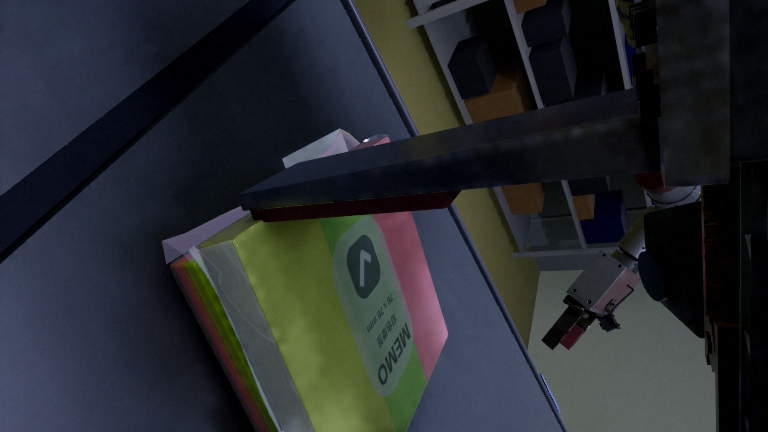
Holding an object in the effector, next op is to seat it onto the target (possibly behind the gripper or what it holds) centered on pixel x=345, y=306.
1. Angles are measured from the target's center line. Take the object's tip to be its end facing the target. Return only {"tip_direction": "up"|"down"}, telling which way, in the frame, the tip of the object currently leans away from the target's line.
{"tip_direction": "down"}
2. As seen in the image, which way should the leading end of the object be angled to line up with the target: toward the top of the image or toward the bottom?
top
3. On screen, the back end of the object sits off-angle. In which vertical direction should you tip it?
Down
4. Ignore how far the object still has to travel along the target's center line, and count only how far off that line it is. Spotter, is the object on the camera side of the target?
Yes
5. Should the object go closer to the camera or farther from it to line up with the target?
Farther
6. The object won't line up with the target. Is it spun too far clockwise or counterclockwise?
It's spun 2° too far clockwise.
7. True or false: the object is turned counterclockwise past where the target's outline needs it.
False
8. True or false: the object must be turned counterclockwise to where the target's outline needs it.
True
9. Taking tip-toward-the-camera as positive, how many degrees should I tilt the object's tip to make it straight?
-5 degrees
